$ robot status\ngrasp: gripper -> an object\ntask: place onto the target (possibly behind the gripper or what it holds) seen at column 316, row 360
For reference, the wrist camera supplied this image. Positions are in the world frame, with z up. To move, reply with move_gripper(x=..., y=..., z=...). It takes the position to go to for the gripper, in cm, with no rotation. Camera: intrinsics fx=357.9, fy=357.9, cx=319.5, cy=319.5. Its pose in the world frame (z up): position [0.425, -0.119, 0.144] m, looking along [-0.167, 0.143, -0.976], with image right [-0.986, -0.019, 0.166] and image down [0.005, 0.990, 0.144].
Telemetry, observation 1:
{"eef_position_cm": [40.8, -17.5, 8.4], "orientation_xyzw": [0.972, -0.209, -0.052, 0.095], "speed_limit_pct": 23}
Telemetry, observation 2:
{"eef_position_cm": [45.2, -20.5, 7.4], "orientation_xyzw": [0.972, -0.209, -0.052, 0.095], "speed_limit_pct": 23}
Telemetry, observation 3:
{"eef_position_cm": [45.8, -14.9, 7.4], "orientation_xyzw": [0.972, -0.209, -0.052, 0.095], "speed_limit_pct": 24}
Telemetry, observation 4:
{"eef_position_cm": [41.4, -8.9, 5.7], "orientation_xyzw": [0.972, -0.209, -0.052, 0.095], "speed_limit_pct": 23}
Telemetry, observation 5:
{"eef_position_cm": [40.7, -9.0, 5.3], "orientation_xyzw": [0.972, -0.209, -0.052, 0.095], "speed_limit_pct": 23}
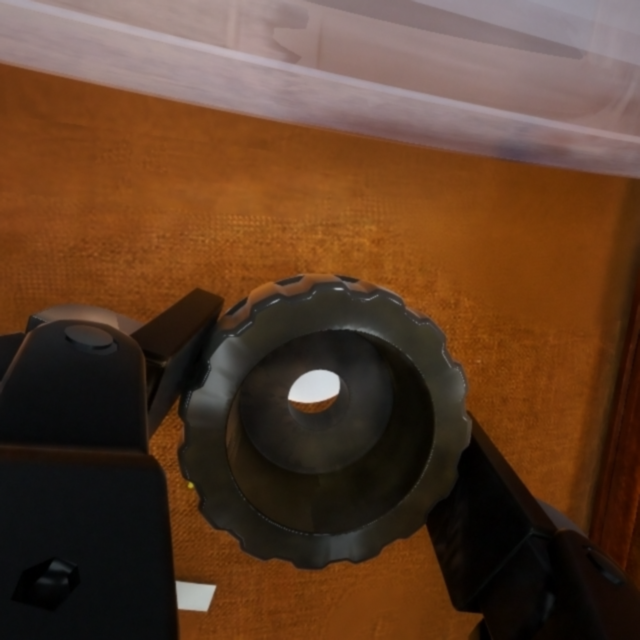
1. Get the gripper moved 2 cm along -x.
move_gripper(x=38.7, y=-9.0, z=5.3)
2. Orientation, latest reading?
[0.972, -0.209, -0.052, 0.095]
